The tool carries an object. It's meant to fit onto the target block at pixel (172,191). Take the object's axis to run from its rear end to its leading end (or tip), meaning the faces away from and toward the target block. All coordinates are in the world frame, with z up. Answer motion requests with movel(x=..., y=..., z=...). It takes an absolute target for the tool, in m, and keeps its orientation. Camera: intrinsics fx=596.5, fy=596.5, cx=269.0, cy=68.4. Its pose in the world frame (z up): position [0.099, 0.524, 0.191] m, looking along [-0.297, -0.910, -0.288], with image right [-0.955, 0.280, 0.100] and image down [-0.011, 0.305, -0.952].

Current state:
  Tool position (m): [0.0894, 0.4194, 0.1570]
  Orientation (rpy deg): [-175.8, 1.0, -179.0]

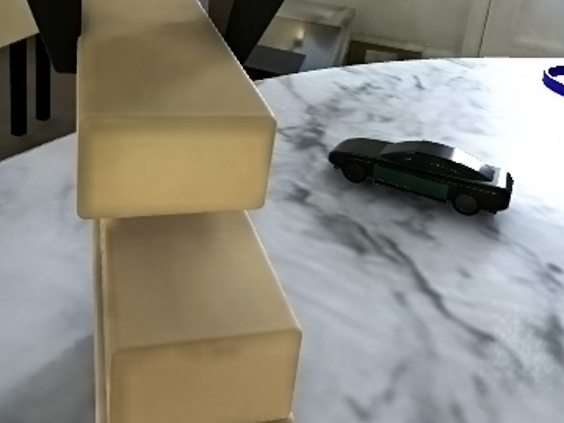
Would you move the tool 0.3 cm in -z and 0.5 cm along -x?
movel(x=0.0844, y=0.4194, z=0.1540)
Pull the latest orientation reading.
[-175.8, 1.0, -179.0]
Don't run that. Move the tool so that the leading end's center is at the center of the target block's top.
movel(x=0.0853, y=0.4314, z=0.1437)
